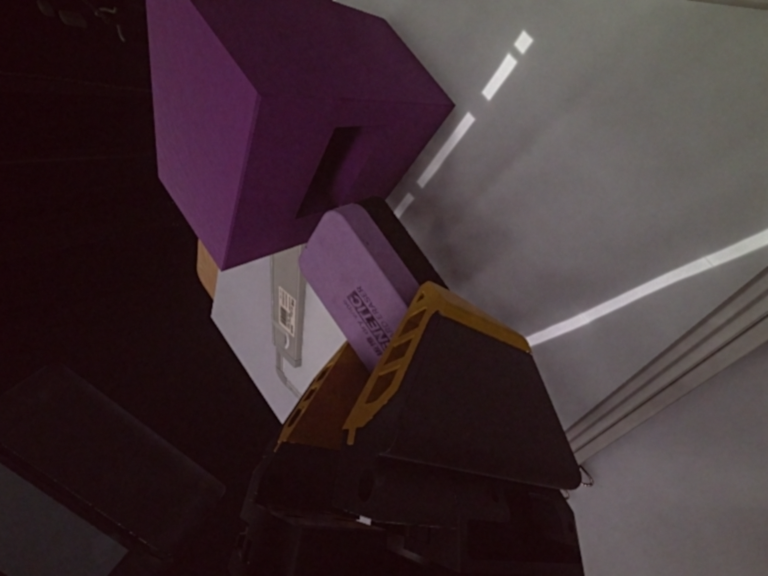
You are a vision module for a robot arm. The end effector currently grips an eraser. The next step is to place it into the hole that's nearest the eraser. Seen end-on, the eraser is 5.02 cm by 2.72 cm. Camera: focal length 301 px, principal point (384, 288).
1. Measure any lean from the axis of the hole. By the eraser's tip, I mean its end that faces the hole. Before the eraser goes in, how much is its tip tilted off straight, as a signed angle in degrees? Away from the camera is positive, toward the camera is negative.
-3°
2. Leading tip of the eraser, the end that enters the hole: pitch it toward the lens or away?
Away
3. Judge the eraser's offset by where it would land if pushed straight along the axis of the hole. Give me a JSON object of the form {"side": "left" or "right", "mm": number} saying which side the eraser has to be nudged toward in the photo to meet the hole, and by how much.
{"side": "right", "mm": 15.8}
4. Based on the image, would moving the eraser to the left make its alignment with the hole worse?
Yes
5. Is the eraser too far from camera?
Yes
